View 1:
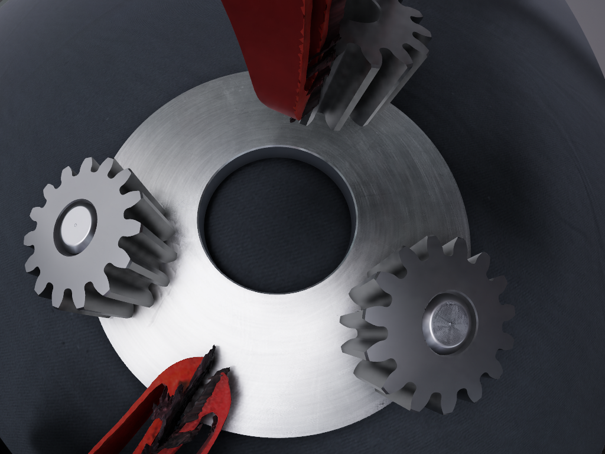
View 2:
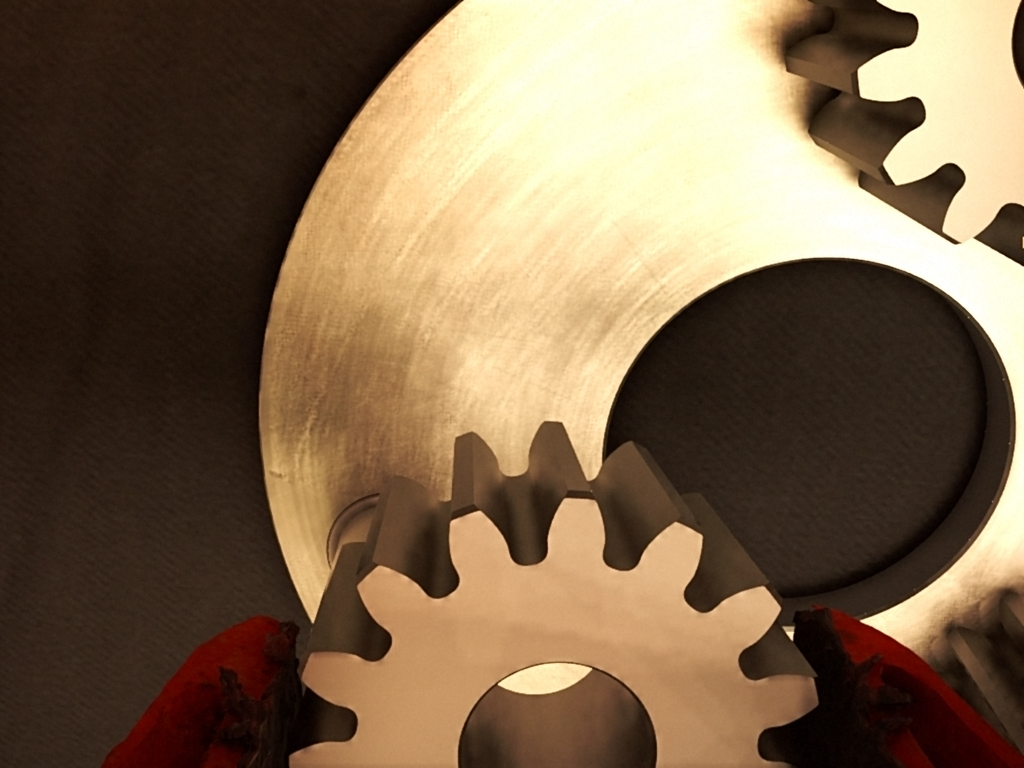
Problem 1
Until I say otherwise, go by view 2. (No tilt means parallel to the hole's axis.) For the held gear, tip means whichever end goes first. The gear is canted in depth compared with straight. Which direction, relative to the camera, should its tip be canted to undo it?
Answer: Toward the camera

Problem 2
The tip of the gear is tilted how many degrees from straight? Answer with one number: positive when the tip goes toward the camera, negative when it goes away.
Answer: -9.3°

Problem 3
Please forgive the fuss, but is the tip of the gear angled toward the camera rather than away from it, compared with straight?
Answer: No

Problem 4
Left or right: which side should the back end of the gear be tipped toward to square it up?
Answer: Left

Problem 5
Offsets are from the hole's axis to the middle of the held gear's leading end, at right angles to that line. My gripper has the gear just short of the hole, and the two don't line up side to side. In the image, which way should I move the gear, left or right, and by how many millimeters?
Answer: Right, 34.3 mm
